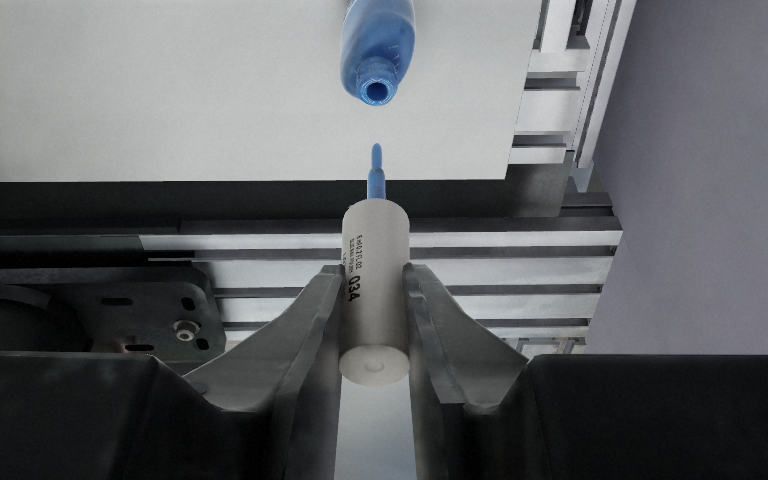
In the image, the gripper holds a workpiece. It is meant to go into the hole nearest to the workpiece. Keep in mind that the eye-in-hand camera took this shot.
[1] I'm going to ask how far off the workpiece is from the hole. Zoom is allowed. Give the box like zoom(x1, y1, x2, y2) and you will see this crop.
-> zoom(280, 30, 470, 220)
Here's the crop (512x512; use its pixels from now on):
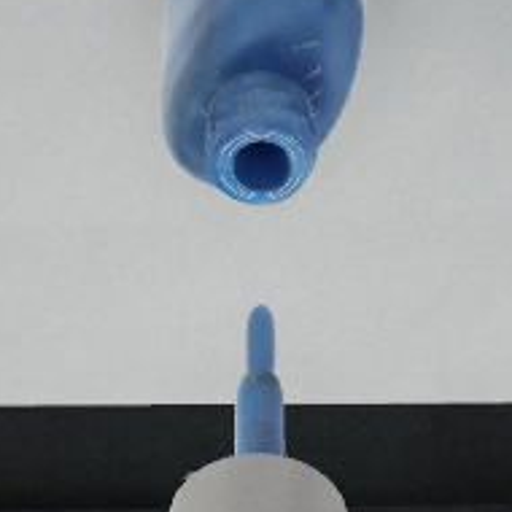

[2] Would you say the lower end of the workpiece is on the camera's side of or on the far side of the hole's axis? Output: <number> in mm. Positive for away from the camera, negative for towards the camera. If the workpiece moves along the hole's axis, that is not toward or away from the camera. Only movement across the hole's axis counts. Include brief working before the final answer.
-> Leading end at (260, 309), hole at (261, 167)
Gap along the axis ≈ 18.5 mm
Pushed straight in, it lands at (260, 211)
Its miss has a component of 44.2 px away from the camera
Scale that way ≈ 7.54 px/mm
Offset = 44.2 / 7.54 = 5.9 mm
So: 5.9

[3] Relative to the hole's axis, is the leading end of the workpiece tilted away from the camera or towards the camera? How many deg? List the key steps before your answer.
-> Leading end at (260, 309)
30 mm back along its center line: (258, 491)
If it were straight, that would be at (261, 501)
The difference has a component of 9.1 px towards the camera
At about 7.69 px/mm, that's 9.1 / 7.69 = 1.2 mm
Its rear end leans asin(1.2 / 30) = 2° that way, so its leading end points away from the camera
So: Away, 2°

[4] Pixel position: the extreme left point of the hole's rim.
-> (233, 167)

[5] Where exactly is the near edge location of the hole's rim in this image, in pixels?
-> (261, 142)

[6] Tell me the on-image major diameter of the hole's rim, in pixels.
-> 55 px

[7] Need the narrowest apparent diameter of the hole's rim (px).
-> 47 px

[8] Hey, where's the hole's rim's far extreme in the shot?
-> (261, 190)

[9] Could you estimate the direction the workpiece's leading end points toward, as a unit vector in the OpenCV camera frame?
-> [0.00, -0.68, 0.73]
